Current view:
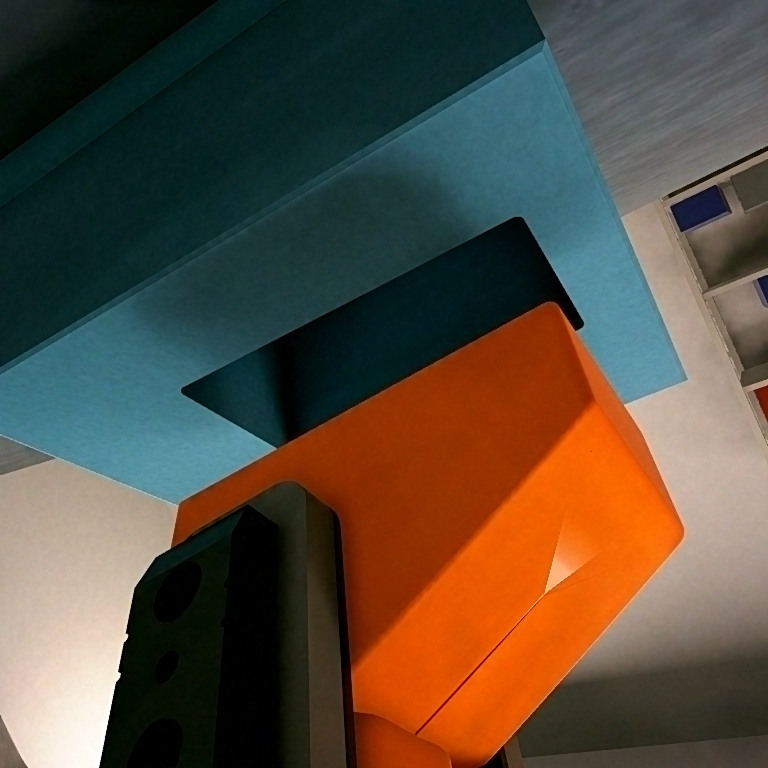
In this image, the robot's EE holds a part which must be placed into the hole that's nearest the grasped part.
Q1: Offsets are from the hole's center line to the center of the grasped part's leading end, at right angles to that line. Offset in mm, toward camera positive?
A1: 6.2 mm
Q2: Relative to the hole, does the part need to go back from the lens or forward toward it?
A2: Back from the lens, 6.2 mm.
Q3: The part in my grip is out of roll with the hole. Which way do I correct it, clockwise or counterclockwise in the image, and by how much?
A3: Clockwise, by 3°.
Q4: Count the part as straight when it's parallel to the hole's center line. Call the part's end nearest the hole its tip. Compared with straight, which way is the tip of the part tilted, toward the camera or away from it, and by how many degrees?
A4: Away from the camera, 13°
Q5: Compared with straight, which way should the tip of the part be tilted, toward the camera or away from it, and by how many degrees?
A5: Toward the camera, 13°
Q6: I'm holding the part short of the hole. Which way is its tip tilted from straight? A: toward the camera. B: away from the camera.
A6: B
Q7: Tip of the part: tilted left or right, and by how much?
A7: Right by 3°
